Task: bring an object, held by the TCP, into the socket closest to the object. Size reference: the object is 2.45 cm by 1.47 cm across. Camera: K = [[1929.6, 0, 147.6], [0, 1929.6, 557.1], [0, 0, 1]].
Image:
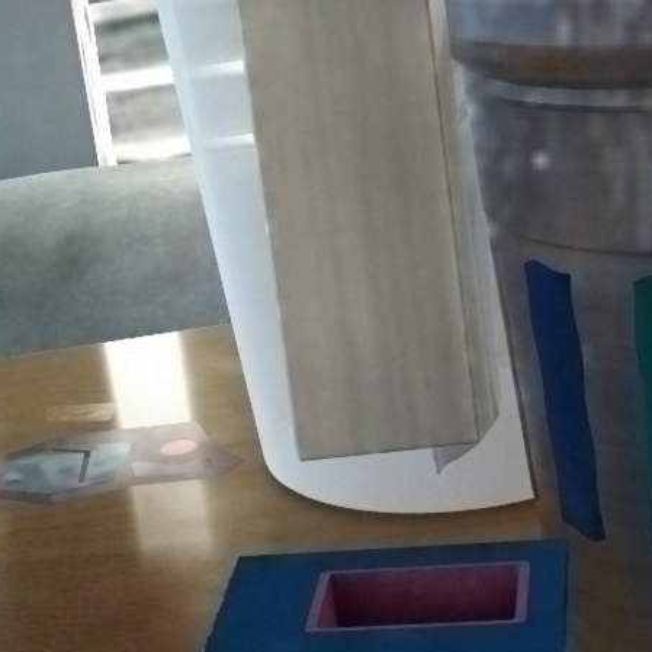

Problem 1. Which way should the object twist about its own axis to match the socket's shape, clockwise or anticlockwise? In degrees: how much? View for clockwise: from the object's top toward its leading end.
Anticlockwise, 3°
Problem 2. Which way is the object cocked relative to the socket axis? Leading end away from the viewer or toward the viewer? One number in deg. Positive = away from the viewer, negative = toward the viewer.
-14
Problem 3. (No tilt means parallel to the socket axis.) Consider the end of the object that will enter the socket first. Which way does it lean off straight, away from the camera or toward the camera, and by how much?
Toward the camera, 14°
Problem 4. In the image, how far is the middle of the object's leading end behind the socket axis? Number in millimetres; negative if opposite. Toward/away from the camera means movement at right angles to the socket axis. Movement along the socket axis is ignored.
+7.9
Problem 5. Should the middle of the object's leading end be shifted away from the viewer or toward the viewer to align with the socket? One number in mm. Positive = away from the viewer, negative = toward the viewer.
-7.9
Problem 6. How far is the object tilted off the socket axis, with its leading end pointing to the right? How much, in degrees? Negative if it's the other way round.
+1
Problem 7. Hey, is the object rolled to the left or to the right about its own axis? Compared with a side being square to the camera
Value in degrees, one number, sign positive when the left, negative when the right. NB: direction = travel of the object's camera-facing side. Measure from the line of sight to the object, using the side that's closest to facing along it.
+11
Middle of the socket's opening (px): (418, 595)
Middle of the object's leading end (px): (397, 444)
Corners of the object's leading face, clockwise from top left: (296, 462), (319, 444), (495, 426), (481, 443)
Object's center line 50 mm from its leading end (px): (348, 64)
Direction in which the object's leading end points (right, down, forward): [0.15, 0.97, 0.18]
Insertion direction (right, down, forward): [0.16, 0.90, 0.41]
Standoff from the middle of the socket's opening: 19.0 mm
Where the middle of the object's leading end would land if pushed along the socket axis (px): (411, 570)
